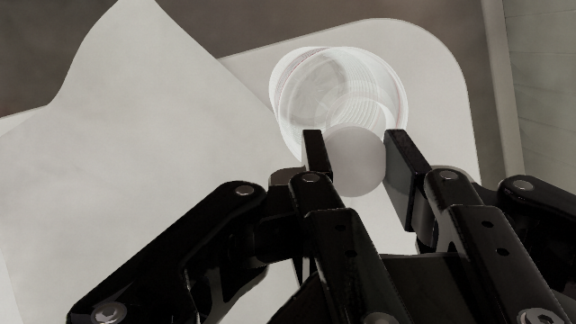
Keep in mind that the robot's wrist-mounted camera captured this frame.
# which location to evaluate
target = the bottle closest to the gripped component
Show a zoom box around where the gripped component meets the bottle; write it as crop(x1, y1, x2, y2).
crop(270, 50, 450, 230)
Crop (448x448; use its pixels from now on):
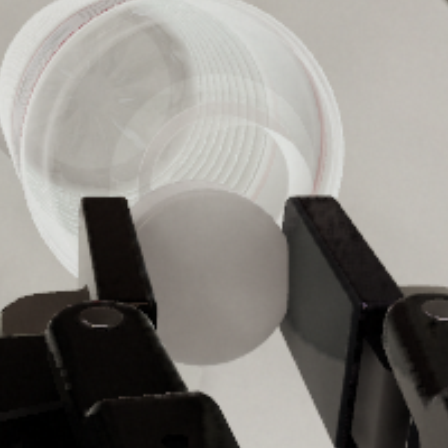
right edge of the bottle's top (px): (304, 185)
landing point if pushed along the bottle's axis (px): (174, 244)

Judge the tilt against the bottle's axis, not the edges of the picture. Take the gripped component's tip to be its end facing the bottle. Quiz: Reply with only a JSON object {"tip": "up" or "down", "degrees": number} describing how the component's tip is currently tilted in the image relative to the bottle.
{"tip": "down", "degrees": 5.1}

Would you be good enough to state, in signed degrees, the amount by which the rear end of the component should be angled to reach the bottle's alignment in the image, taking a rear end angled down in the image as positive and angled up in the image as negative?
+5.1°
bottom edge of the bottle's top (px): (218, 268)

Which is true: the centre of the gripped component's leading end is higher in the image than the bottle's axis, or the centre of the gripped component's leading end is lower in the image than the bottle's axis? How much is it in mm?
10 mm lower
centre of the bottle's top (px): (221, 186)
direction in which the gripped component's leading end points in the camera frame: [-0.03, -0.17, 0.99]
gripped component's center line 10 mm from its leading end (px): (202, 276)
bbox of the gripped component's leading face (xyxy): [106, 179, 277, 350]
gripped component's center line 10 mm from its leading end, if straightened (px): (206, 282)
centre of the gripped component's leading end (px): (192, 266)
